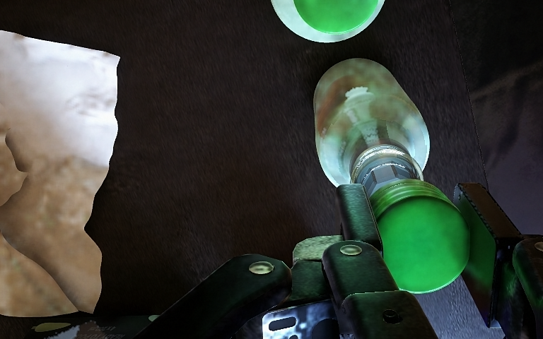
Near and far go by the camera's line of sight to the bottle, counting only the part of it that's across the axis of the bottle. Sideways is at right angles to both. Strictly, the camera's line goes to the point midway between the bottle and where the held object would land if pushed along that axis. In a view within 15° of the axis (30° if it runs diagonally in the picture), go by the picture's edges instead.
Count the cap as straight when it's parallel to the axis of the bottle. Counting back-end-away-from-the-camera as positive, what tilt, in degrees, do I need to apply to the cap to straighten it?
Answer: 5.5 degrees
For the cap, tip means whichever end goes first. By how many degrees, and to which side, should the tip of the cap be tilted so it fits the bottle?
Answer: 3.8° to the right
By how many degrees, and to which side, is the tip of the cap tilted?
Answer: 3.8° to the left
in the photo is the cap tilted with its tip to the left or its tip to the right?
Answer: left
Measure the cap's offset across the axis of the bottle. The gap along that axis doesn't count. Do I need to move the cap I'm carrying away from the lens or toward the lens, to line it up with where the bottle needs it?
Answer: I need to move it away from the lens.
